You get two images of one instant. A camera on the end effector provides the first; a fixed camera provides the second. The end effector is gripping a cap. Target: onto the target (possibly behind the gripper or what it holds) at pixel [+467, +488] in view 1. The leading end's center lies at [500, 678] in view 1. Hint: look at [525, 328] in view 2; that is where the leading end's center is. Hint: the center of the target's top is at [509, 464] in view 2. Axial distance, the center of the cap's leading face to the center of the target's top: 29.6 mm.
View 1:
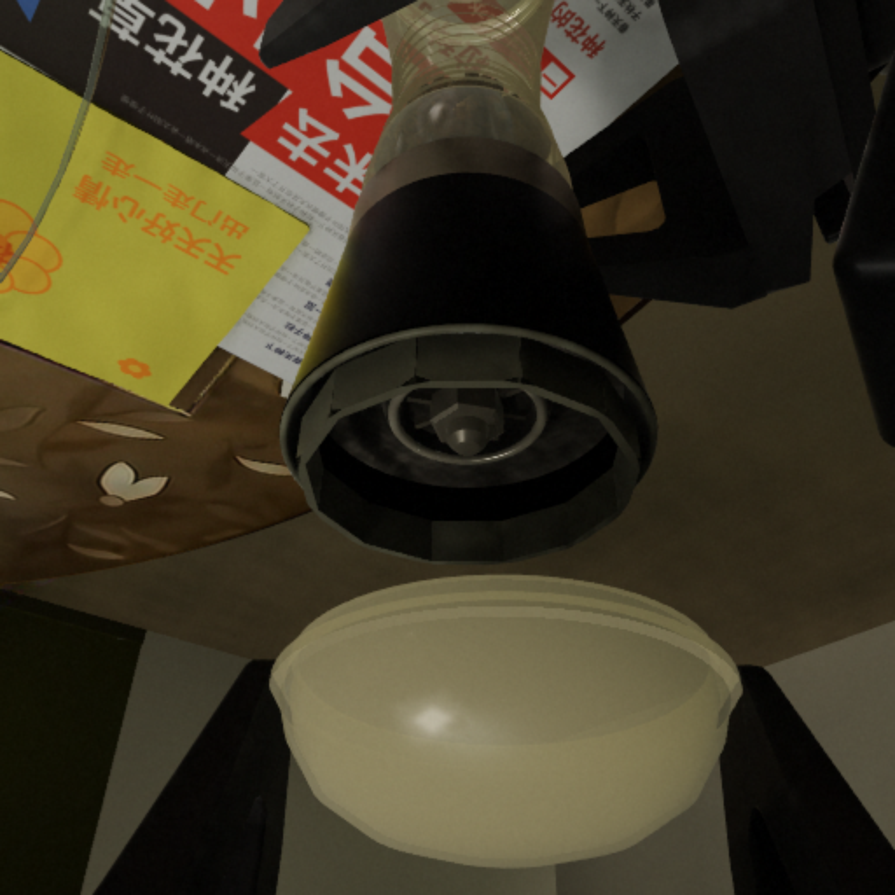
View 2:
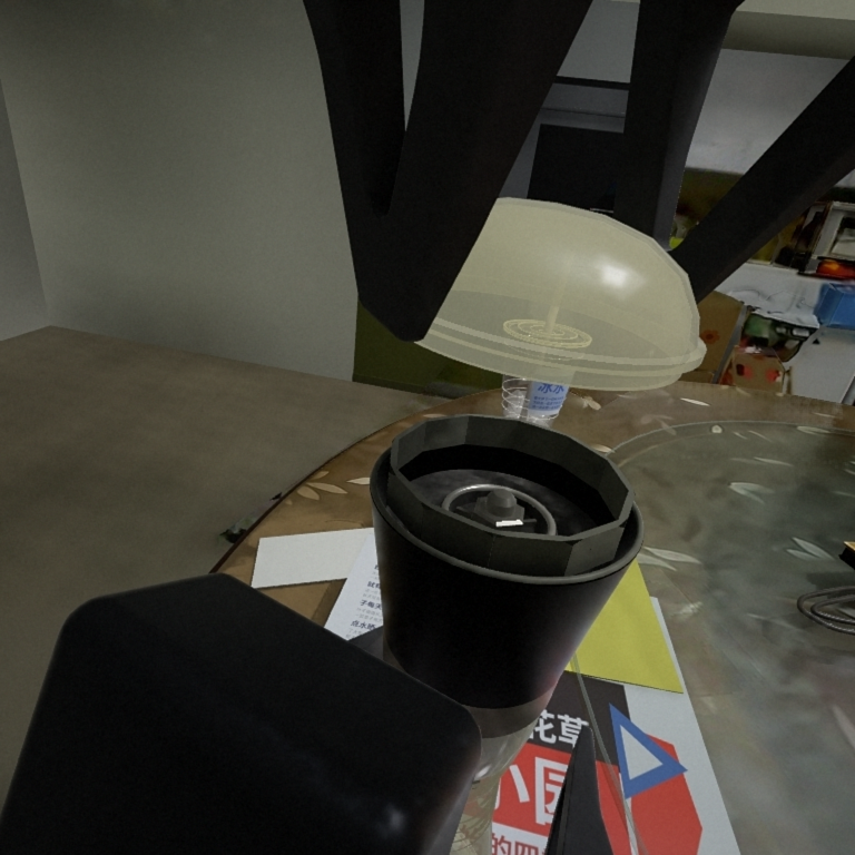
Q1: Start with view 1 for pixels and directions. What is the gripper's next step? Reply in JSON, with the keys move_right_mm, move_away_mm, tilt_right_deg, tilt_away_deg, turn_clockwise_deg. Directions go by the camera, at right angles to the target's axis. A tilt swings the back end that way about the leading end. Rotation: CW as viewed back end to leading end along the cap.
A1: {"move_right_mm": -4.3, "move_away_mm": 0.6, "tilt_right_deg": 1, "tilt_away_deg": 3, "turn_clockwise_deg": 0}
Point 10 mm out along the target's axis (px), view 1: [467, 546]
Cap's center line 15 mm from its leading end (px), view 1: [502, 801]
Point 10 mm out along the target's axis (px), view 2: [519, 421]
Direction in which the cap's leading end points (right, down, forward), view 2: [-0.16, 0.88, 0.45]
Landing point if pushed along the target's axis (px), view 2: [496, 469]
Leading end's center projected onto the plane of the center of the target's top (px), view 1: [495, 485]
